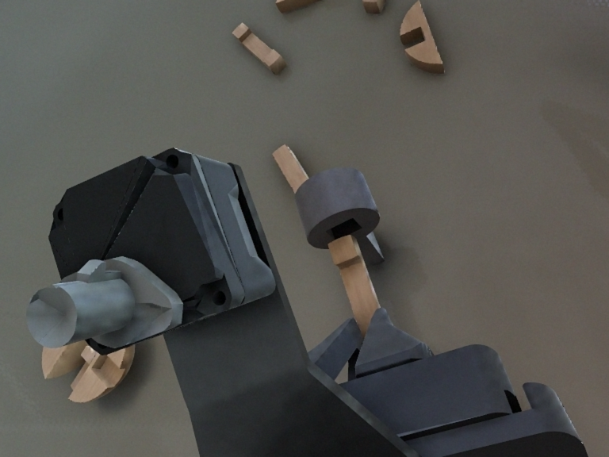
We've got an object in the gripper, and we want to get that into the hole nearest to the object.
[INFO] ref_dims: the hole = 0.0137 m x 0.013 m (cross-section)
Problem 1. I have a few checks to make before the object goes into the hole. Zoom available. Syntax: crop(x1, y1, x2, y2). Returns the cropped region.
crop(270, 200, 400, 330)
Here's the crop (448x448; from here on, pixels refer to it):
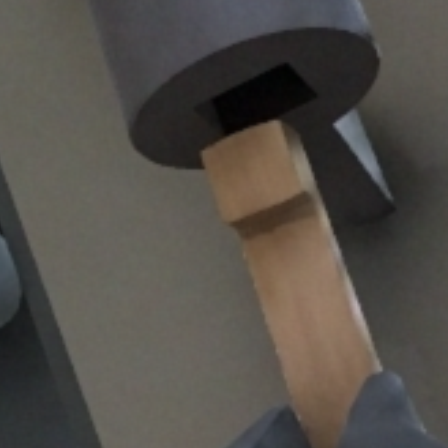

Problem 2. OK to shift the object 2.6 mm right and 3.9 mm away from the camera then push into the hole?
No. That move goes the wrong way. Swing the object's back end 7° towards the camera, pivoting on its leading end. Shift the object 2.6 mm right and 3.9 mm towards the camera. Then guide it straight in.

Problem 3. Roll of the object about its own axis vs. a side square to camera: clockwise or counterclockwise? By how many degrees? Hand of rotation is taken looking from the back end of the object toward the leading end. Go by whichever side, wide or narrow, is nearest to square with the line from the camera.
Counterclockwise, 12°
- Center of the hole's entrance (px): (256, 102)
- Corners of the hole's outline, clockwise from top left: (190, 107), (286, 61), (319, 96), (227, 140)
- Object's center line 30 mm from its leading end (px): (321, 350)
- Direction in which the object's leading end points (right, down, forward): [-0.28, -0.89, 0.36]
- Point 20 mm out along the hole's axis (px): (306, 237)
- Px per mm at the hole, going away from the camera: 3.5
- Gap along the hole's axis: 2.0 mm
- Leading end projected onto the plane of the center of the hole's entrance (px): (242, 121)
